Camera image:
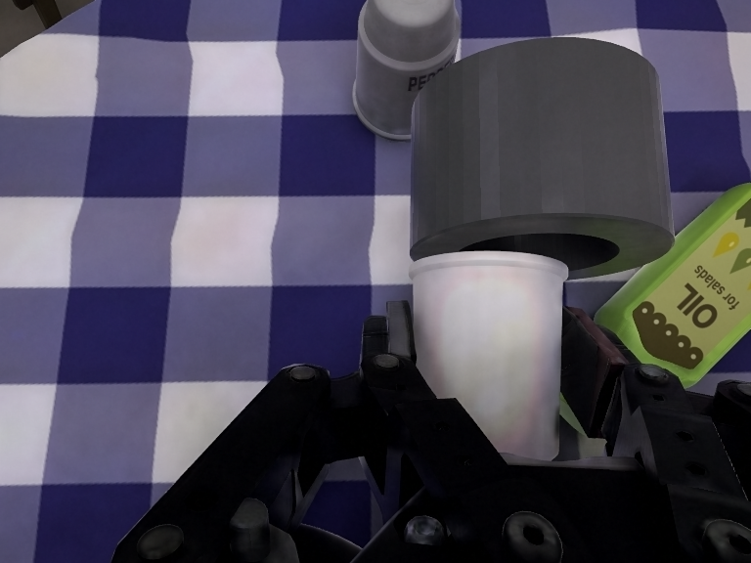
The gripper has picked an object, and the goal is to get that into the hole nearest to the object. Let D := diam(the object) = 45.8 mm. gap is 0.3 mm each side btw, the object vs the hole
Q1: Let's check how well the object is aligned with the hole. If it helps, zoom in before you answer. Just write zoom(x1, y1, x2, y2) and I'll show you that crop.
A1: zoom(310, 160, 710, 560)
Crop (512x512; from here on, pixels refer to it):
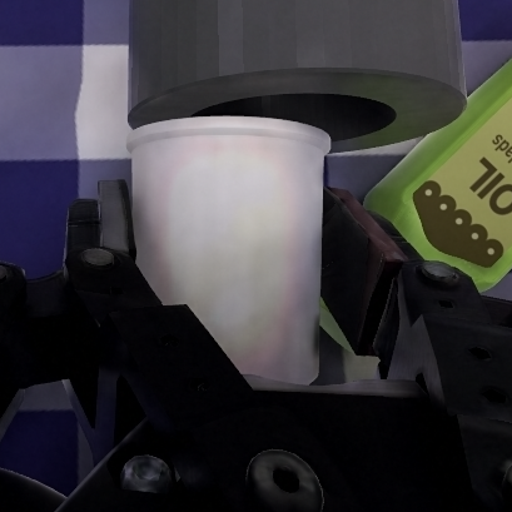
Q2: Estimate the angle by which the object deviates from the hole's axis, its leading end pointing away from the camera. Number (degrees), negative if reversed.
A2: -1
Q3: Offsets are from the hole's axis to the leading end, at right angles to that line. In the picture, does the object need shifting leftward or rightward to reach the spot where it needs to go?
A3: It needs shifting rightward.
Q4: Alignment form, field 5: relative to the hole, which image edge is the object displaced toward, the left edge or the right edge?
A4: Left edge
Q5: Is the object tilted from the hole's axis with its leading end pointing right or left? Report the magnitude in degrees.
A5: right, 1°
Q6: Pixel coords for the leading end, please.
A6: (225, 140)
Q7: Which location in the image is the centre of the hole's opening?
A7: (286, 123)
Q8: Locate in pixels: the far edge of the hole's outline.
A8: (283, 146)
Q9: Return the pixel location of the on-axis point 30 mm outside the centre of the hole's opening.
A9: (291, 254)
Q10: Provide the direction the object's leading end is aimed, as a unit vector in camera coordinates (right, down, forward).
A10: [0.05, -0.98, 0.19]
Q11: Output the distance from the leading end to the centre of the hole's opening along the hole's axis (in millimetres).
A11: 4 mm
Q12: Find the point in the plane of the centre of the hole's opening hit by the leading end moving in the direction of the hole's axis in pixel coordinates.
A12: (225, 122)
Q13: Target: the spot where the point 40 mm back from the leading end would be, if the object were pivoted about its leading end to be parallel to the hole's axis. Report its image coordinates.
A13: (228, 318)
